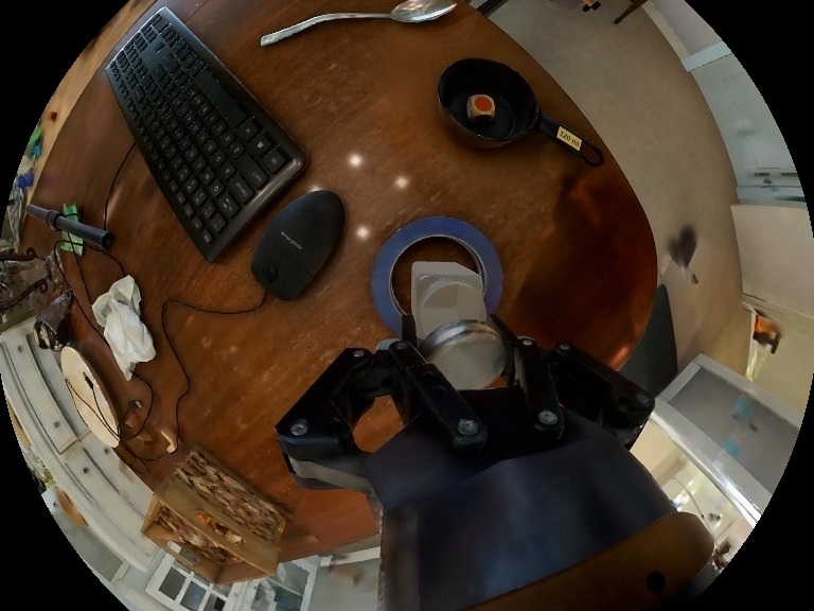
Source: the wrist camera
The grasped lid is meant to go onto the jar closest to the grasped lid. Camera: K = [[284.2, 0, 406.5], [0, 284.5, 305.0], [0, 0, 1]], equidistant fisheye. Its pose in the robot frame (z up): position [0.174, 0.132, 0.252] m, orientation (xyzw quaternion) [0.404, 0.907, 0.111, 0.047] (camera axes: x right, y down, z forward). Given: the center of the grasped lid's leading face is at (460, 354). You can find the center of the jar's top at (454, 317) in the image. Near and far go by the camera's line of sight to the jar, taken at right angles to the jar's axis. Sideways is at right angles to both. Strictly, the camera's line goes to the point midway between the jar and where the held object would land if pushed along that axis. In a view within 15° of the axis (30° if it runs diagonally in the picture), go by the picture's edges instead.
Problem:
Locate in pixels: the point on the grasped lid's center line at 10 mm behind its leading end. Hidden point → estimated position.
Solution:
(464, 368)

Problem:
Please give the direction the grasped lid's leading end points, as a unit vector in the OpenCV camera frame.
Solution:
[-0.07, -0.56, 0.83]

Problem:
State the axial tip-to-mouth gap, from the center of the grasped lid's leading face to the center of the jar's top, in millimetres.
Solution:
14

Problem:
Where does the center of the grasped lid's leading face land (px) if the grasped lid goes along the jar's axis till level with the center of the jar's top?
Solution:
(455, 343)

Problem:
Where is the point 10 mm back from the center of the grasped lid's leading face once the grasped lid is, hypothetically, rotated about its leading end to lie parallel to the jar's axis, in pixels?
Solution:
(463, 362)

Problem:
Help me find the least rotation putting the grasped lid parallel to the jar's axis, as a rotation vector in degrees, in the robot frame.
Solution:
[16, -12, 0]

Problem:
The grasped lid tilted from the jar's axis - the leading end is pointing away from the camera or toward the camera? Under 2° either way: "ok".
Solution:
Toward

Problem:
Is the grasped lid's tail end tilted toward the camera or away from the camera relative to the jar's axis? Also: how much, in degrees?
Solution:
19° away

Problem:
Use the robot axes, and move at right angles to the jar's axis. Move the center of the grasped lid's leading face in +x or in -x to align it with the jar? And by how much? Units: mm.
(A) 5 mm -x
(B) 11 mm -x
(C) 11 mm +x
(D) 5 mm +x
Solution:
B

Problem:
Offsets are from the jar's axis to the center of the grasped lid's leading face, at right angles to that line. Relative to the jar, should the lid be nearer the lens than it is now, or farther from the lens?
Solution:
Nearer

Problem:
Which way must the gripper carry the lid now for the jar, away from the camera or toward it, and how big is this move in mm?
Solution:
Toward the camera, 14 mm.
